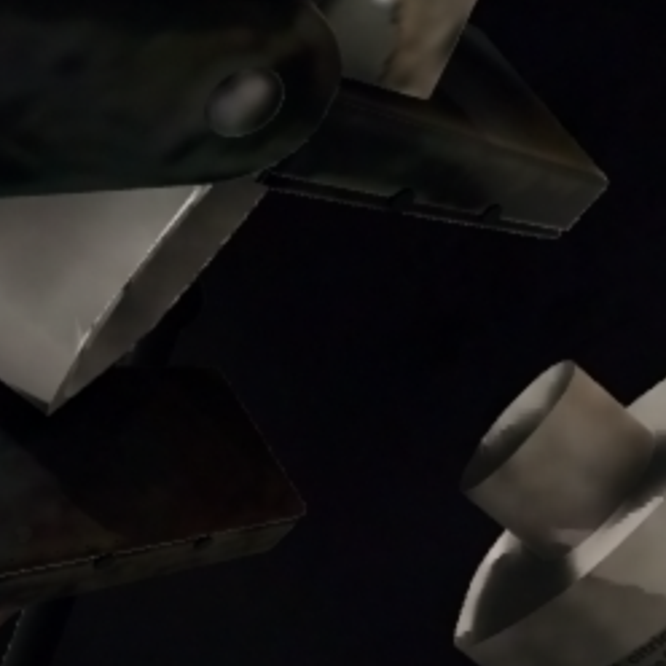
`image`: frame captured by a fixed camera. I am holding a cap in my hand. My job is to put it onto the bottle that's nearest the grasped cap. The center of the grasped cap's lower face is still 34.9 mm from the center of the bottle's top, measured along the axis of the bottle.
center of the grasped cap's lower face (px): [209, 232]
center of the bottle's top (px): [514, 424]
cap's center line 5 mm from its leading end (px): [165, 195]
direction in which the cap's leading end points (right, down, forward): [0.74, 0.65, 0.19]
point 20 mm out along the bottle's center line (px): [368, 299]
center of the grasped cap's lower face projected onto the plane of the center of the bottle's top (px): [496, 473]

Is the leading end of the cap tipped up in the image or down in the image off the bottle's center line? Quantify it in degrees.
down, 0.2°

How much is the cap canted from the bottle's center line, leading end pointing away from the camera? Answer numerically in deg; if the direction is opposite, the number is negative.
-0.3

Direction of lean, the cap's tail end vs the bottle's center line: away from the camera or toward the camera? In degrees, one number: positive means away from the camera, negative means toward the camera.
0.3

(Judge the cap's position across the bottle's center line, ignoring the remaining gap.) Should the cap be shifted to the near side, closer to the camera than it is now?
No
